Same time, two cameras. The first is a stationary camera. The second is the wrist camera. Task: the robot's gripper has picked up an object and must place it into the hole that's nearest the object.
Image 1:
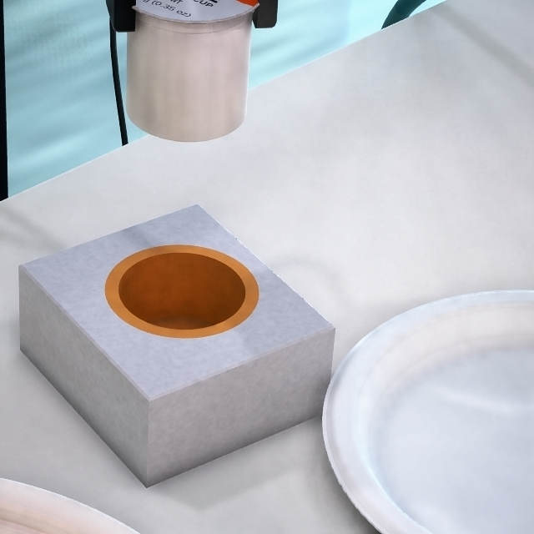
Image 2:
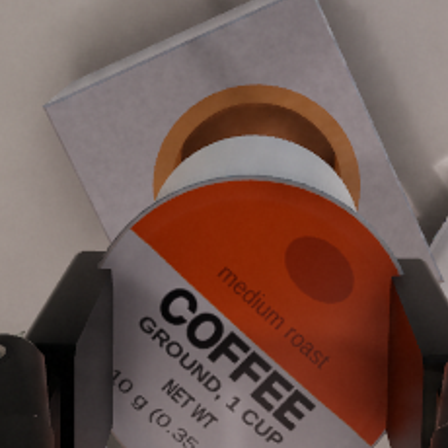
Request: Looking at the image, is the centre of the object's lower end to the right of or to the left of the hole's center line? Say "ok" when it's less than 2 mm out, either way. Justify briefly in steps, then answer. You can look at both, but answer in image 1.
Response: Leading end at (186, 112), hole at (182, 290)
Gap along the axis ≈ 64.5 mm
Pushed straight in, it lands at (179, 274)
Its miss has a component of 3.1 px left
Scale that way ≈ 2.99 px/mm
Offset = 3.1 / 2.99 = 1.0 mm
Final answer: ok
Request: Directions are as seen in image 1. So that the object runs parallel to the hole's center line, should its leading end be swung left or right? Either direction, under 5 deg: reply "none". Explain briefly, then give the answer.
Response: Leading end at (186, 112)
30 mm back along its center line: (189, 29)
If it were straight, that would be at (189, 30)
The difference has a component of 0.0 px left
At about 3.24 px/mm, that's 0.0 / 3.24 = 0.0 mm
Its tail end leans asin(0.0 / 30) = 0° that way
Final answer: none
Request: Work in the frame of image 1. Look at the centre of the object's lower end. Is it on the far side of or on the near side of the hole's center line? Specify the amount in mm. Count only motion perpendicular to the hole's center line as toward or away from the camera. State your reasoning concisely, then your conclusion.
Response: Image 1: leading end at (186, 112), hole at (182, 290)
Image 2: leading end at (254, 238), hole at (256, 186)
Let g be the gap along the axis, d the offset away from image 1's camera, and s the offset to the right in image 1
s ≈ -1.1 mm
In image 1 it looks 56.5 mm out along the axis: 0.8 g + 0.61 d = 56.5
In image 2 it looks 9.2 mm out along the axis: 0.27 g - 0.96 d + 0.12 s = 9.2
Solving: g = 64.3 mm, d = 8.4 mm
Final answer: Far side, 8.4 mm
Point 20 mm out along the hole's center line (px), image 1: (184, 241)
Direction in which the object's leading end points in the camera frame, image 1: [-0.06, 0.81, 0.58]
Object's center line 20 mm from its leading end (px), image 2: (252, 276)
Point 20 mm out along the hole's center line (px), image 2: (255, 211)
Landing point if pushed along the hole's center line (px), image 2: (258, 153)
